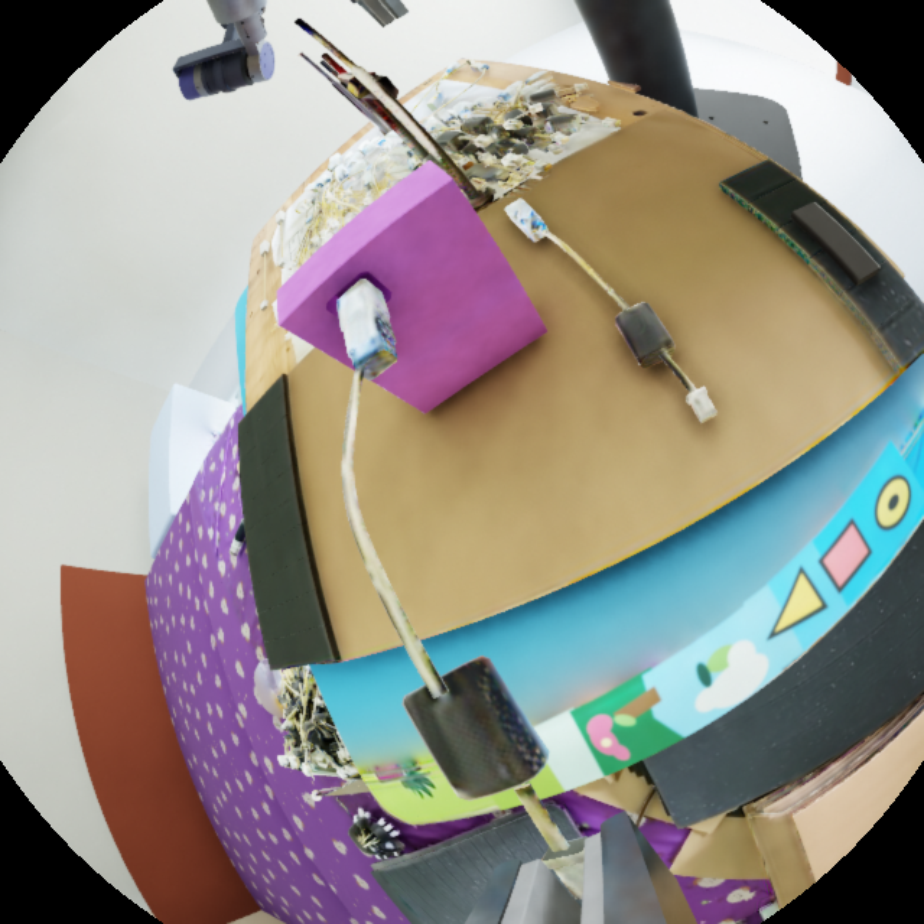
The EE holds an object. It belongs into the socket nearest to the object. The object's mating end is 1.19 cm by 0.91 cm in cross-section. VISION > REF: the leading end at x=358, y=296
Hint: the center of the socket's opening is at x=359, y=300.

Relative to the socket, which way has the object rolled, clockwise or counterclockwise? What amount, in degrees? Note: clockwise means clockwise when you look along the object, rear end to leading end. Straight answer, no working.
counterclockwise, 1 degree
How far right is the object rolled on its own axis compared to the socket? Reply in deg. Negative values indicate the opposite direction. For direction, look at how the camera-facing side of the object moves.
-1
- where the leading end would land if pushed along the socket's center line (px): x=355, y=286
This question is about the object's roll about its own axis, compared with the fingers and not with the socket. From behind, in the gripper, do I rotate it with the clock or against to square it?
with
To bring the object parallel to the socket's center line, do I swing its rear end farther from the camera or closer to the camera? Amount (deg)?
farther, 1 degree
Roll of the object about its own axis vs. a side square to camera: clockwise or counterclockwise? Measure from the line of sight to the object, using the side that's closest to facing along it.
counterclockwise
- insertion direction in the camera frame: [-0.36, -0.83, 0.43]
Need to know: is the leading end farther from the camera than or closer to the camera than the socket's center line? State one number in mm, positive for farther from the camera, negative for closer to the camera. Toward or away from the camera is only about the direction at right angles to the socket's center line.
-5.7
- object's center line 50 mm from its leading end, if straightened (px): x=405, y=432
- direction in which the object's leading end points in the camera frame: [-0.34, -0.82, 0.45]
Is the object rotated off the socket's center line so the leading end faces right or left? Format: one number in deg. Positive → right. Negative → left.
1
